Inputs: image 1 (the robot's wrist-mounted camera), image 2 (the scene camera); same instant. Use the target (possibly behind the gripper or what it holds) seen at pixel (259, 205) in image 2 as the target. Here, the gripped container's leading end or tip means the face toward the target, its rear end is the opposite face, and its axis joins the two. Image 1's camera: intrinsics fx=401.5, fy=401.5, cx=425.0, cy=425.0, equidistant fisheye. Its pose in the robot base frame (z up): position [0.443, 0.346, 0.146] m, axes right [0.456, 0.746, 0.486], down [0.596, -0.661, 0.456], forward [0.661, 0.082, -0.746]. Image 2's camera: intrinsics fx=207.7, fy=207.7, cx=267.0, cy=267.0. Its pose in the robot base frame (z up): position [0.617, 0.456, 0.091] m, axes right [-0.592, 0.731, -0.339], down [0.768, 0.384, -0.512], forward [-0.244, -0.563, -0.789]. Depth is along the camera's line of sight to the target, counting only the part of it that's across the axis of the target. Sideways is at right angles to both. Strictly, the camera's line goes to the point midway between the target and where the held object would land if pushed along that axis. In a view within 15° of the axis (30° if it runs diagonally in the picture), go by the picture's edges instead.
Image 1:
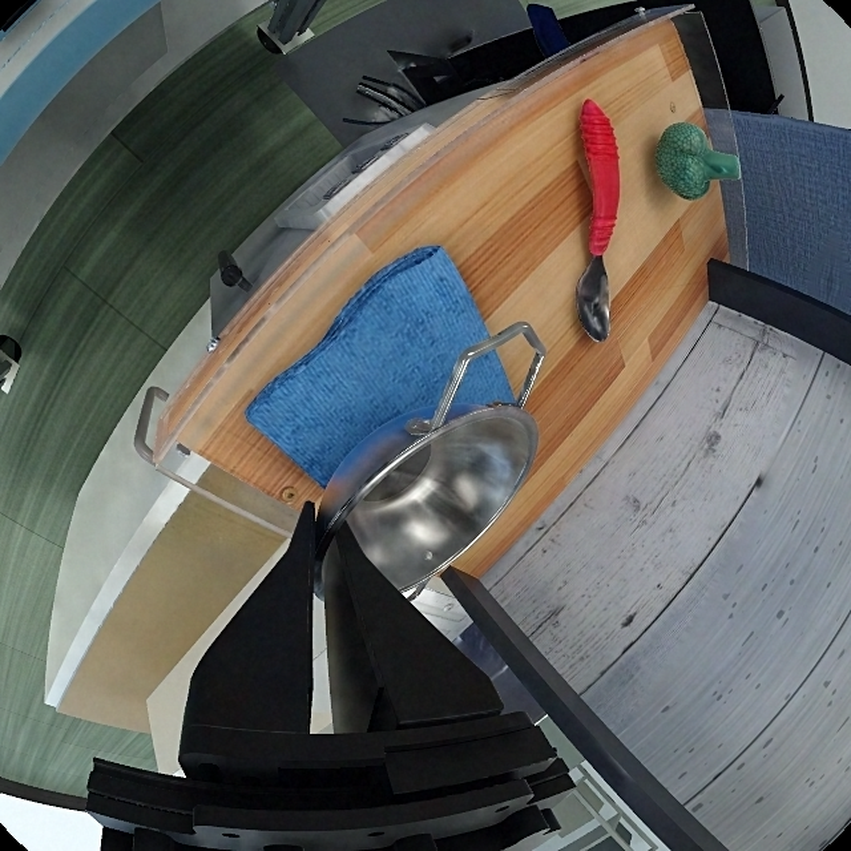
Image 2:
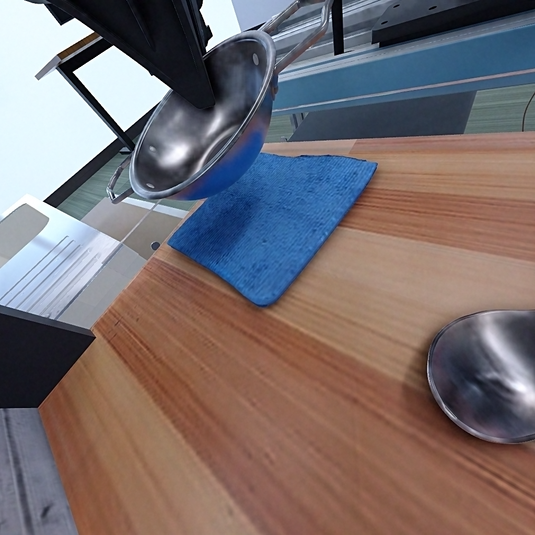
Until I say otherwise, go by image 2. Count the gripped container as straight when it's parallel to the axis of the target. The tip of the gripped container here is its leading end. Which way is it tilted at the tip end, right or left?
right

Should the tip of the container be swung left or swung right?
It should be swung left.

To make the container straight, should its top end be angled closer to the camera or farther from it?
It should be angled farther from the camera.

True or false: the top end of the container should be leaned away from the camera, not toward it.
True

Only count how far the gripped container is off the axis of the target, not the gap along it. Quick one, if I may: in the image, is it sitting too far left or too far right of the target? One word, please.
left

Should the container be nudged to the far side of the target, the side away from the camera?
No

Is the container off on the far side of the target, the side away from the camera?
Yes
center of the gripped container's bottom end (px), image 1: x=393, y=467
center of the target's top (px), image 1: x=409, y=412
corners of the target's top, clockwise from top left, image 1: x=235, y=417, x=442, y=241, x=527, y=410, x=386, y=538
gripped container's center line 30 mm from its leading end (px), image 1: x=439, y=524
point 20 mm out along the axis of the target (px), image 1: x=431, y=433
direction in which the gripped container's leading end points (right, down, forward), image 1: [-0.57, -0.60, 0.56]
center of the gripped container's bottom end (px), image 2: x=226, y=157
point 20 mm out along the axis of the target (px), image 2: x=247, y=179
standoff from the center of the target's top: 0.027 m
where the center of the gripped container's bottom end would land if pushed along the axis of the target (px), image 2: x=245, y=192
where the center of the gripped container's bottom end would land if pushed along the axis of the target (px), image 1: x=366, y=434

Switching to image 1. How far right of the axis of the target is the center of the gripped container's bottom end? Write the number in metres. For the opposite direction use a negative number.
-0.020

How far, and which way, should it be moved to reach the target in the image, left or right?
20 mm right
